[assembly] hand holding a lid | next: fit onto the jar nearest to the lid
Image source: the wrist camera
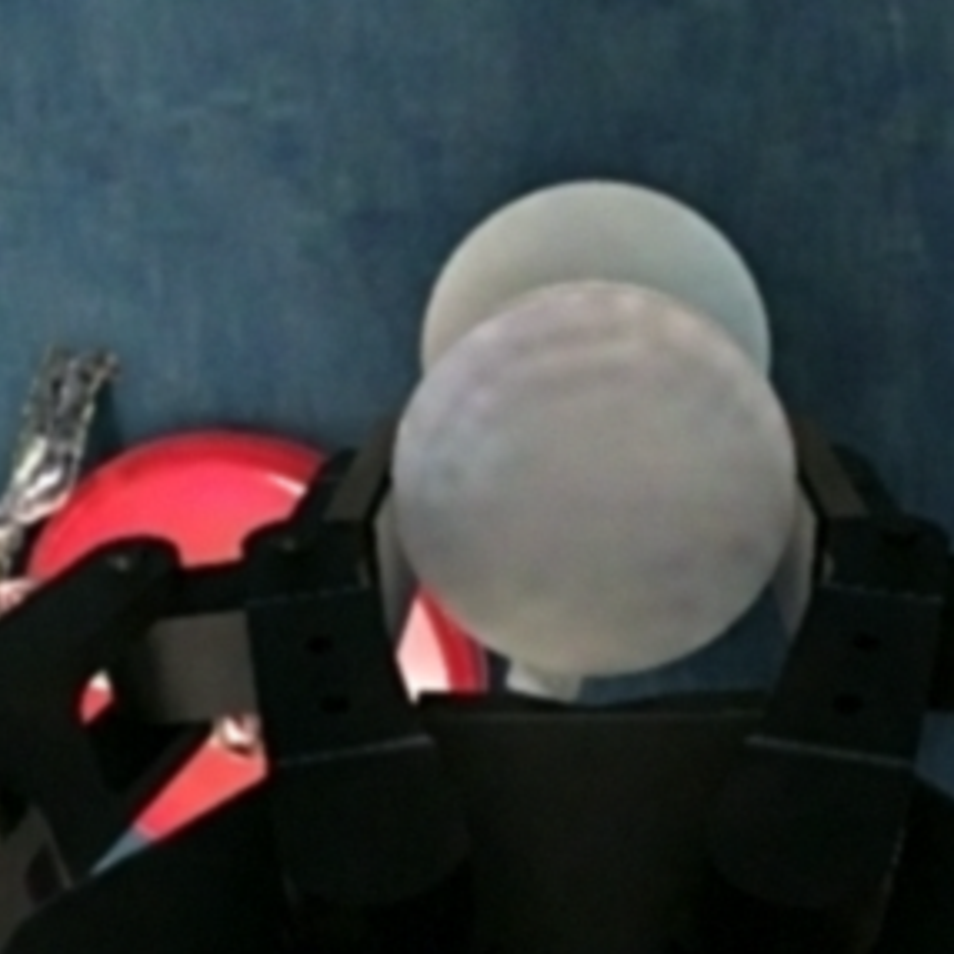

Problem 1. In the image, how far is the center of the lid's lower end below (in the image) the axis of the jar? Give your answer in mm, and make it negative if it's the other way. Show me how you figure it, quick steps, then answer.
Leading end at (594, 472), jar at (595, 358)
Gap along the axis ≈ 5.0 mm
Pushed straight on, it lands at (594, 462)
Its miss has a component of 104.8 px toward the bottom of the picture
Scale that way ≈ 7.04 px/mm
Offset = 104.8 / 7.04 = 14.9 mm
Answer: 14.9
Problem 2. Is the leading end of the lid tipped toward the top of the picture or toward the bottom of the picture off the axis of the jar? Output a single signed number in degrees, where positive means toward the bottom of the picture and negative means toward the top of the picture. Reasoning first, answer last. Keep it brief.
Leading end at (594, 472)
10 mm back along its center line: (593, 493)
If it were straight, that would be at (593, 493)
The difference has a component of 0.1 px toward the top of the picture
At about 7.55 px/mm, that's 0.1 / 7.55 = 0.0 mm
Its back end leans asin(0.0 / 10) = 0° that way
Answer: 0
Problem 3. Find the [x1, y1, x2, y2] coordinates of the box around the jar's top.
[420, 180, 770, 526]
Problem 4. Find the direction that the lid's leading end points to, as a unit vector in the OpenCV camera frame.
[0.05, -0.12, 0.99]
